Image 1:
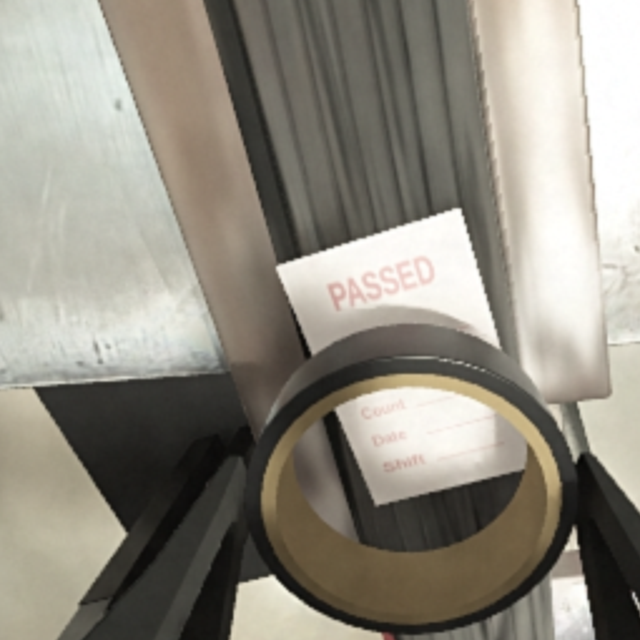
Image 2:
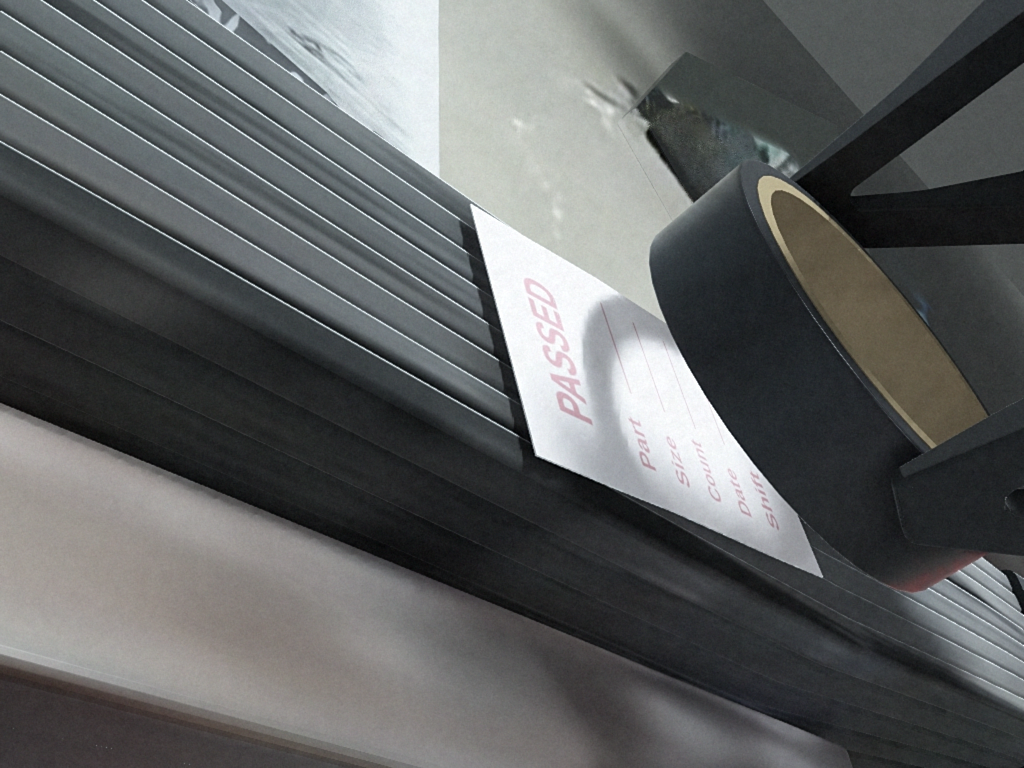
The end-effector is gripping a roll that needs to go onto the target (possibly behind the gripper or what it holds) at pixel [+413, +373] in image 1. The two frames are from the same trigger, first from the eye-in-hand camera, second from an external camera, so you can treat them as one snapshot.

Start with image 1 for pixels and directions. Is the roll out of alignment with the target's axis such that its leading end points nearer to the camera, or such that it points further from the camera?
Further

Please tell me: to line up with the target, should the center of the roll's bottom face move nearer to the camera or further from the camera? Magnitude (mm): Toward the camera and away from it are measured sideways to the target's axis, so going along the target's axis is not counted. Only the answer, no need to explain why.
Nearer, 17.7 mm

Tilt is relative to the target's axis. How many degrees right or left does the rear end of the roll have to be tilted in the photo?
2.8° left.

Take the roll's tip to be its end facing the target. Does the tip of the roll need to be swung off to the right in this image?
Yes.
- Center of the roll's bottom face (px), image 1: (409, 458)
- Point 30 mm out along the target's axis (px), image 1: (410, 427)
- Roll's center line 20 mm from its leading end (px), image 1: (411, 503)
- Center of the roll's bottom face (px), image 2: (794, 401)
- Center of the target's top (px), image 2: (660, 399)
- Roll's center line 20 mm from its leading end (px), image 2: (880, 340)
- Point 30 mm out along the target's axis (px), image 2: (787, 315)
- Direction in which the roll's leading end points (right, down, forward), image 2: [-0.69, 0.57, 0.45]
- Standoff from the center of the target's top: 18.7 mm
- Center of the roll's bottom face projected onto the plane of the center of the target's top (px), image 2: (717, 449)
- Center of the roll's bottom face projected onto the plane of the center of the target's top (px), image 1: (411, 423)

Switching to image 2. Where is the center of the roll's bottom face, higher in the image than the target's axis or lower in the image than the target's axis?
Lower

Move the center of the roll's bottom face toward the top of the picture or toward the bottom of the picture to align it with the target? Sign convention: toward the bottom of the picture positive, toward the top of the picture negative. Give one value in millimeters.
-14.2

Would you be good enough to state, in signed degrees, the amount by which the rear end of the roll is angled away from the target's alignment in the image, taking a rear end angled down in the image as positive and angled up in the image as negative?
-3.3°

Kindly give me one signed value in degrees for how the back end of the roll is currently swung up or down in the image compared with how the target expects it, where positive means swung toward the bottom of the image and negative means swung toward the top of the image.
-3.3°
